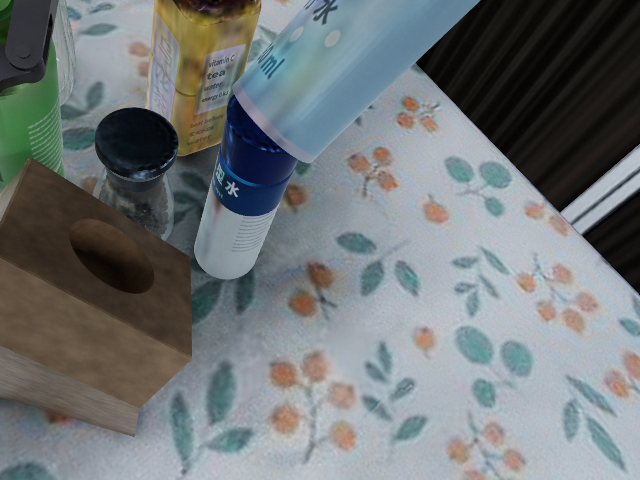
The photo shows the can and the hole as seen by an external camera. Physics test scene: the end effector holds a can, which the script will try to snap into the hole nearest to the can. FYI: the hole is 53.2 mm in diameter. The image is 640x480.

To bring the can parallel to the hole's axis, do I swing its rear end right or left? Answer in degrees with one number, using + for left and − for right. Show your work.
Leading end at (273, 123)
50 mm back along its center line: (349, 44)
If it were straight, that would be at (349, 44)
The difference has a component of 0.6 px right
At about 2.28 px/mm, that's 0.6 / 2.28 = 0.3 mm
Its rear end leans asin(0.3 / 50) = 0° that way
=> 0
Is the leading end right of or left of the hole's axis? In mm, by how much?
Right, 13.0 mm
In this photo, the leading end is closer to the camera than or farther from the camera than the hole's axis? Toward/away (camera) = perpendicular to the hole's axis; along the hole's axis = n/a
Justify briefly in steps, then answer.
Leading end at (273, 123), hole at (113, 255)
Gap along the axis ≈ 117.7 mm
Pushed straight in, it lands at (121, 283)
Its miss has a component of 16.0 px closer to the camera
Scale that way ≈ 1.01 px/mm
Offset = 16.0 / 1.01 = 15.8 mm
=> Closer
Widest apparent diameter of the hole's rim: 100 px
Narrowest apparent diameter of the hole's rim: 52 px
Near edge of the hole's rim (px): (94, 275)
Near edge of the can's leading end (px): (265, 134)
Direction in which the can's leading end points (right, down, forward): [-0.70, 0.65, 0.29]
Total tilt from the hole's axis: 0°
